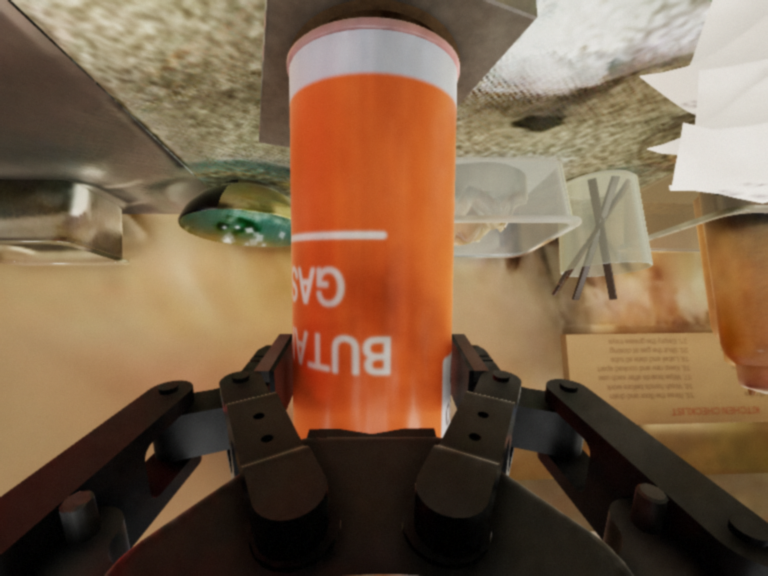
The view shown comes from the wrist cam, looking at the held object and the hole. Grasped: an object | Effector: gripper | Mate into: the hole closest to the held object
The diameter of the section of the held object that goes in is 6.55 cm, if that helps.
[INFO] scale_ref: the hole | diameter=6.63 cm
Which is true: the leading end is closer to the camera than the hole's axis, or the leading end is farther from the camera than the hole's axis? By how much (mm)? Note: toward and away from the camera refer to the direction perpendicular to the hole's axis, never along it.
17.9 mm closer
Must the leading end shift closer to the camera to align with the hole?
no
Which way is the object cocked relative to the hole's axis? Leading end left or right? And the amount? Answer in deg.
1 degree right
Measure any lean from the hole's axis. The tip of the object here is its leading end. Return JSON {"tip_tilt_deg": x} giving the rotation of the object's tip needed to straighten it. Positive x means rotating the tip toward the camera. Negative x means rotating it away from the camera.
{"tip_tilt_deg": -12}
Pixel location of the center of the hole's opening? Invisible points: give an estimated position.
(374, 77)
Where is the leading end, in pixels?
(373, 72)
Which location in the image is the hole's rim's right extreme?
(449, 78)
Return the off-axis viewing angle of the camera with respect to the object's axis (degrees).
63
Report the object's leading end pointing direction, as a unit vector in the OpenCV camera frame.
[0.01, -1.00, -0.07]
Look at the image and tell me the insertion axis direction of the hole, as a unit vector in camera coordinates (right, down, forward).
[-0.01, -0.99, 0.14]
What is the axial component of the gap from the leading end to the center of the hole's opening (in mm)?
12.1
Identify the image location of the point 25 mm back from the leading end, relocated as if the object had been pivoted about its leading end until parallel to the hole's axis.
(374, 132)
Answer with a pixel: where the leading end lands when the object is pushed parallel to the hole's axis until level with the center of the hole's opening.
(373, 45)
